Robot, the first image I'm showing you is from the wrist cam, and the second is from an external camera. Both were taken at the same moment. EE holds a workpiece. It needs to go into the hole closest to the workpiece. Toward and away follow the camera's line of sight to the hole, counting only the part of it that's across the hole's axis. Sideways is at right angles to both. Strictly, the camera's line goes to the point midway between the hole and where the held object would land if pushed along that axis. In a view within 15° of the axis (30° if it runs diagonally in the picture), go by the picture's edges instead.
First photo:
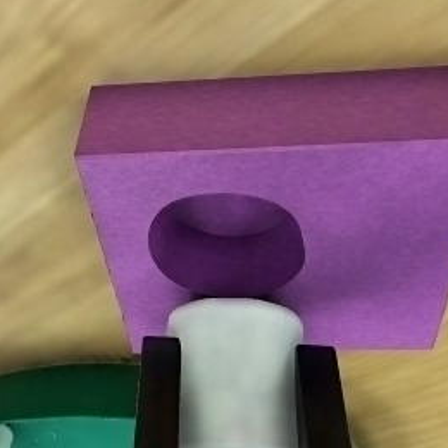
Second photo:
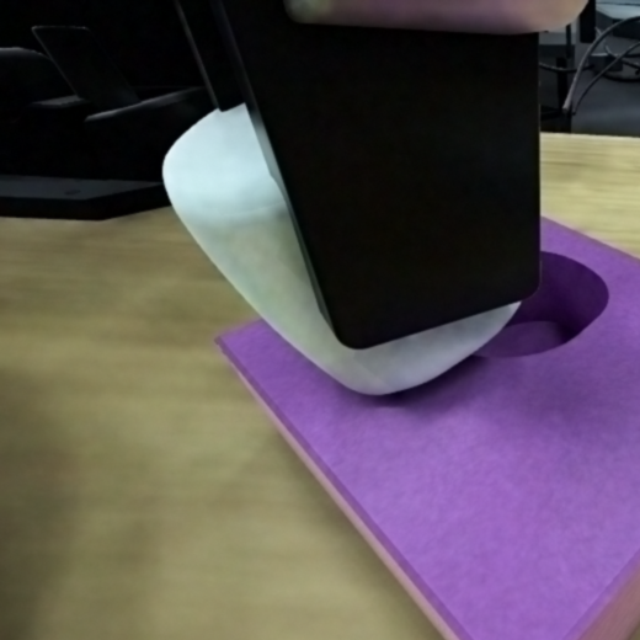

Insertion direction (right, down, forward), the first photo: [0.05, -0.72, 0.69]
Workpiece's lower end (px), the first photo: [235, 314]
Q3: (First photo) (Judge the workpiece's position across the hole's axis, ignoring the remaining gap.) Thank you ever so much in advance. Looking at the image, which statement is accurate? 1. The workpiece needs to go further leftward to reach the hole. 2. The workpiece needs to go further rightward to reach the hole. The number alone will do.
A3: 1
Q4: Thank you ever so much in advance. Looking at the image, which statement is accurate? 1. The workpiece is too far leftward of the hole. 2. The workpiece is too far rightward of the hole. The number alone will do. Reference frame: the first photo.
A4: 2
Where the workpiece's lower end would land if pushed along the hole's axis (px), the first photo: [235, 298]
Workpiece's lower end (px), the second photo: [434, 318]
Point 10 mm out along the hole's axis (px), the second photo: [510, 242]
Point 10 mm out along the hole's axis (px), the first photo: [224, 291]
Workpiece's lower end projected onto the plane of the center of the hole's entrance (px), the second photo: [441, 340]
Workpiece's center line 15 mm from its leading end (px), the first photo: [233, 388]
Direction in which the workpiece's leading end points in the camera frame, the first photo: [0.05, -0.89, 0.46]
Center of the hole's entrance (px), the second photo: [517, 295]
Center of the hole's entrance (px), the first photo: [225, 250]
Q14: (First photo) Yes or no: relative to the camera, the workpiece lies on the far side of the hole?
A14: Yes
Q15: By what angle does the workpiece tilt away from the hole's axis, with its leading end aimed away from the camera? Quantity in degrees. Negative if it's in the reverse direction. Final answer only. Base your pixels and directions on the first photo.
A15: -17
